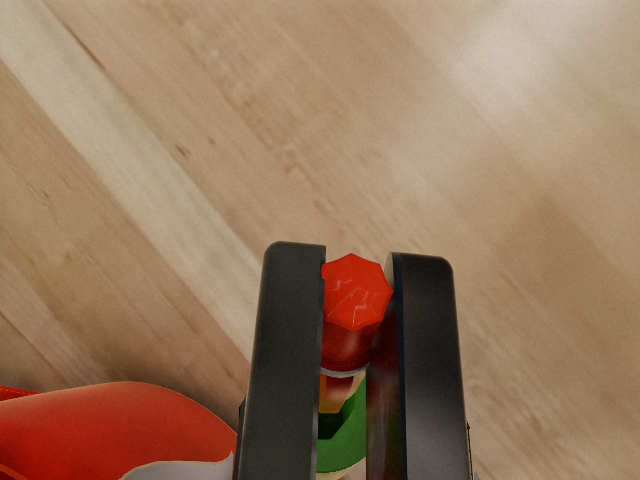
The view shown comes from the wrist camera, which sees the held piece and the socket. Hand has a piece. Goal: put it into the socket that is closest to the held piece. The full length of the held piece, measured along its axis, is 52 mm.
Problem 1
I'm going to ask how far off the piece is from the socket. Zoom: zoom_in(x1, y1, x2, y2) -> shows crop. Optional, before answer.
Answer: zoom_in(170, 260, 390, 480)
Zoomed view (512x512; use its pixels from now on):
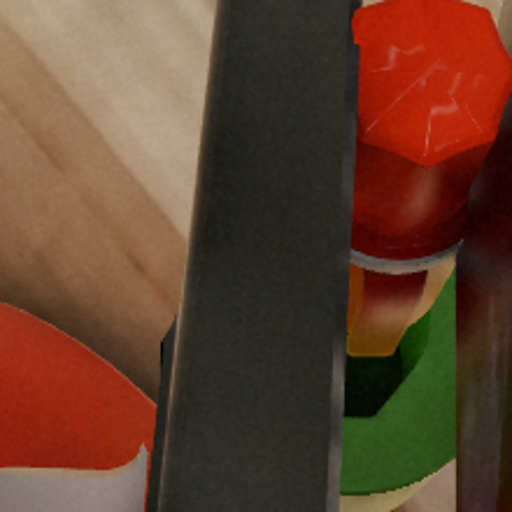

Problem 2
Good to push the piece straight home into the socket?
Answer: Yes. It's lined up and straight, so slide it straight in.

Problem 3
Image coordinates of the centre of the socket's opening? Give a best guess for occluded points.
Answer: (352, 328)

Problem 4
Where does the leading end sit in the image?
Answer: (368, 269)

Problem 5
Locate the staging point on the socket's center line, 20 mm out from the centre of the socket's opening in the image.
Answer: (365, 286)

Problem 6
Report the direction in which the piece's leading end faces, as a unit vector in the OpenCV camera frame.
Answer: [-0.04, 0.33, 0.94]

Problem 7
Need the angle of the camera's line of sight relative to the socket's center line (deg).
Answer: 9°

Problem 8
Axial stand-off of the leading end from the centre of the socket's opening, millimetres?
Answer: Unclear when looking along the axis: roughly 23 to 40 mm. A look from the side would settle it.

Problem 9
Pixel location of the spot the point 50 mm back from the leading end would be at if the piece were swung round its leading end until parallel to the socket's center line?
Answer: (431, 66)

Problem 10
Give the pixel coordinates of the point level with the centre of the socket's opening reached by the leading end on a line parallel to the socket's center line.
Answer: (351, 325)

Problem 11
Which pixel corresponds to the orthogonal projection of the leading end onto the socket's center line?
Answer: (369, 271)
